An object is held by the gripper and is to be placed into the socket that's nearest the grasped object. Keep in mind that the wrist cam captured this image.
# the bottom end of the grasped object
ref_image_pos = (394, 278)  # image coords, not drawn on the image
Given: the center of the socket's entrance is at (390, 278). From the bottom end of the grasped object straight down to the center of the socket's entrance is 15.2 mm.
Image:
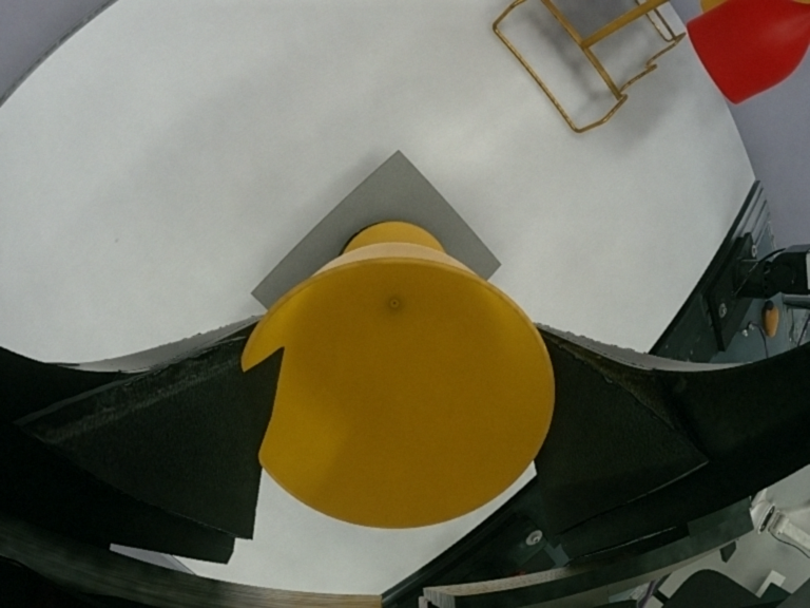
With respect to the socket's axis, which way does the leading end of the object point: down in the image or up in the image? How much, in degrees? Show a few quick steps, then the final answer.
Leading end at (394, 278)
50 mm back along its center line: (394, 298)
If it were straight, that would be at (416, 280)
The difference has a component of 18.6 px down in the image
At about 1.88 px/mm, that's 18.6 / 1.88 = 9.9 mm
Its tail end leans asin(9.9 / 50) = 11° that way, so its leading end points up in the image
=> up, 11°
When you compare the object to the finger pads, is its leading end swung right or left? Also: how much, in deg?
right, 2°
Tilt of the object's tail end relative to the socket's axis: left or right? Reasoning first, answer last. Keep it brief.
Leading end at (394, 278)
50 mm back along its center line: (394, 298)
If it were straight, that would be at (416, 280)
The difference has a component of 20.6 px left
At about 1.81 px/mm, that's 20.6 / 1.81 = 11.4 mm
Its tail end leans asin(11.4 / 50) = 13° that way, so its leading end points right
=> left
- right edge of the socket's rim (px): (443, 277)
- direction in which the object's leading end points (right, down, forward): [-0.03, -0.28, 0.96]
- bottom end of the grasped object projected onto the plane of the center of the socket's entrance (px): (389, 278)
